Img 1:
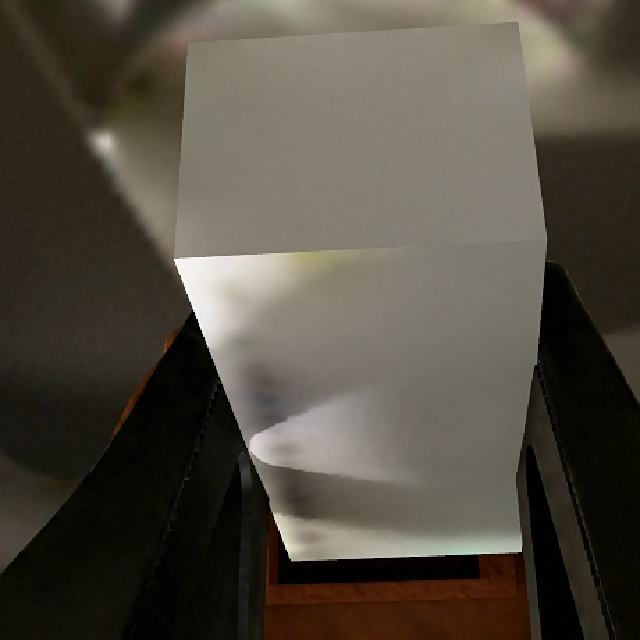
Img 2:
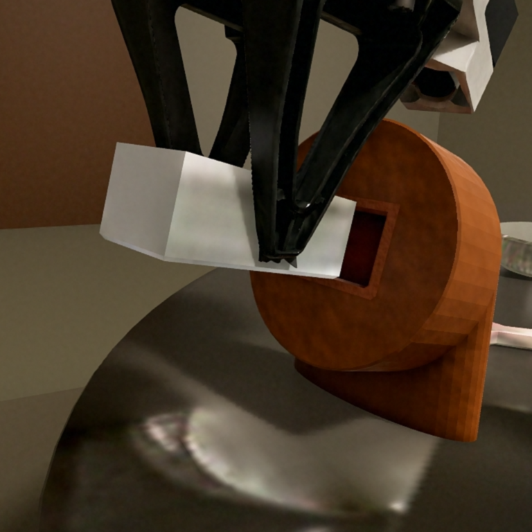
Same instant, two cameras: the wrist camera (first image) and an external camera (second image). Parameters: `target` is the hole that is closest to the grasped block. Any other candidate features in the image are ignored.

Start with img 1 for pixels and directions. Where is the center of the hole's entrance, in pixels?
[375, 500]

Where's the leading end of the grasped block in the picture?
[401, 474]

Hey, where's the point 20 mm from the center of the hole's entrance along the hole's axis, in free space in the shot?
[373, 445]

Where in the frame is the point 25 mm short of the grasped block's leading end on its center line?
[399, 383]

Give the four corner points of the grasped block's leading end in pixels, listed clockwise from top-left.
[291, 402], [505, 392], [521, 552], [290, 561]

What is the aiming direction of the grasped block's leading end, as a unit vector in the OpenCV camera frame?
[0.06, 0.45, 0.89]

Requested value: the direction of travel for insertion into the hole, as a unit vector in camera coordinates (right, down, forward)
[0.05, 0.40, 0.91]

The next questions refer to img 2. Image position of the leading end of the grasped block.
[309, 232]

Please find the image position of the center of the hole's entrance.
[338, 241]

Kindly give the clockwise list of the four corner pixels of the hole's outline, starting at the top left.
[312, 198], [388, 211], [367, 289], [294, 267]

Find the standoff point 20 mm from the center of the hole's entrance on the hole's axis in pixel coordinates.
[298, 230]

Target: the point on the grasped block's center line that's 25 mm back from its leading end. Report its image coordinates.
[254, 221]

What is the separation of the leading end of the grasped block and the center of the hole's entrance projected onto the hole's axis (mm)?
10.7 mm

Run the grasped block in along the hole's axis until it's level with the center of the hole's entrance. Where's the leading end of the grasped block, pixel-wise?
[330, 238]

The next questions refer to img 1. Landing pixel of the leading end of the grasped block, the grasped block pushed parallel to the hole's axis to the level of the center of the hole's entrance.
[400, 502]

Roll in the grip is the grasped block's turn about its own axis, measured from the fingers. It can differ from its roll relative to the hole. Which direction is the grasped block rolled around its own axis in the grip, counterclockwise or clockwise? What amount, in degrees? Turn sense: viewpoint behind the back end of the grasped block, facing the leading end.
counterclockwise, 0.8°

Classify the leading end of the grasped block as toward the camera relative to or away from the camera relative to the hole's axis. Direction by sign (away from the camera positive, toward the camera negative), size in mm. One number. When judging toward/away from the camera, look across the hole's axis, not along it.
-0.2

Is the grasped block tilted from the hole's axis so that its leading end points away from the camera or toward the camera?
toward

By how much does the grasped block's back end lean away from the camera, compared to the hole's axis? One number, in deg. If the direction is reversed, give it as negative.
+2.8

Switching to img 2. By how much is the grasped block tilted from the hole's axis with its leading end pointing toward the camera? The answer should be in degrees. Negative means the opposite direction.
-1.0

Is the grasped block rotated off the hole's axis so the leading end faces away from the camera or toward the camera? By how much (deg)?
away, 1.0°
